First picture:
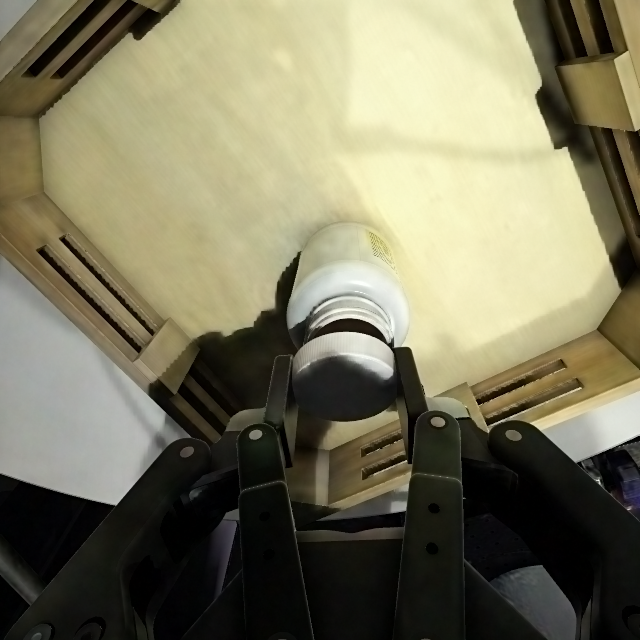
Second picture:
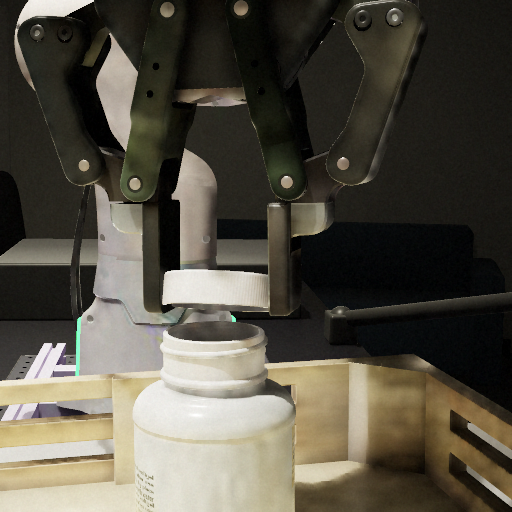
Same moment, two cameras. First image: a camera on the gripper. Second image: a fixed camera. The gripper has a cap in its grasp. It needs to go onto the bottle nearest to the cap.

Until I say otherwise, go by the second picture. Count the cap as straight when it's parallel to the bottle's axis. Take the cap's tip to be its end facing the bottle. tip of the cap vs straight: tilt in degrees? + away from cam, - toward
-14°
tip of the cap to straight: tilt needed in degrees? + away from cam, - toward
+14°
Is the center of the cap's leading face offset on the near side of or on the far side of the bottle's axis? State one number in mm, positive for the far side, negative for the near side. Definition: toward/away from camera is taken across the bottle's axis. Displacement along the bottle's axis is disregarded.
+1
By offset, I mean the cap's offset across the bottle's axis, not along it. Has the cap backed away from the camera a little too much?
Yes
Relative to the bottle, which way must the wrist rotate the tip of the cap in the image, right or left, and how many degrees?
Right, 3 degrees
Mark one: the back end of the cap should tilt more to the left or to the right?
left
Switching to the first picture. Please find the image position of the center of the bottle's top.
(348, 353)
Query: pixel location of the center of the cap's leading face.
(344, 368)
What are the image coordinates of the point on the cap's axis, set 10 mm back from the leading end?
(345, 389)
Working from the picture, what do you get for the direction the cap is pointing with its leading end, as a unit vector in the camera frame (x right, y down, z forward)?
[0.00, -0.68, 0.73]
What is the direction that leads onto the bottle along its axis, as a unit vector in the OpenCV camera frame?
[0.04, -0.47, 0.88]
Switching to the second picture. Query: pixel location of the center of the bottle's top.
(213, 331)
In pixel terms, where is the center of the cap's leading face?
(221, 307)
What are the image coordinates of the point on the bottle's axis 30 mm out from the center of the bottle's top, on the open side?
(213, 245)
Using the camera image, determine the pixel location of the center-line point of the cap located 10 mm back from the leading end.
(222, 278)
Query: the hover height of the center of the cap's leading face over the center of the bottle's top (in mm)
8 mm
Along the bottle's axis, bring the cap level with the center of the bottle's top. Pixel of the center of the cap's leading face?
(221, 330)
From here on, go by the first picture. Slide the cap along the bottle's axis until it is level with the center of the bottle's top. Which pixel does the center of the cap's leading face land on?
(344, 357)
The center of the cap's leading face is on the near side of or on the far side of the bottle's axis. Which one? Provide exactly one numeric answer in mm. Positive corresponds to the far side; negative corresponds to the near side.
+2
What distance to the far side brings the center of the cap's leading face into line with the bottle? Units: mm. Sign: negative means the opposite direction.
-2
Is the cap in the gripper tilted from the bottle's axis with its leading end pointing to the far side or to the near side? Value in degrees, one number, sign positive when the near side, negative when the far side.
+15
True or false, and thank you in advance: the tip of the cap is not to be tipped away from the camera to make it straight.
False
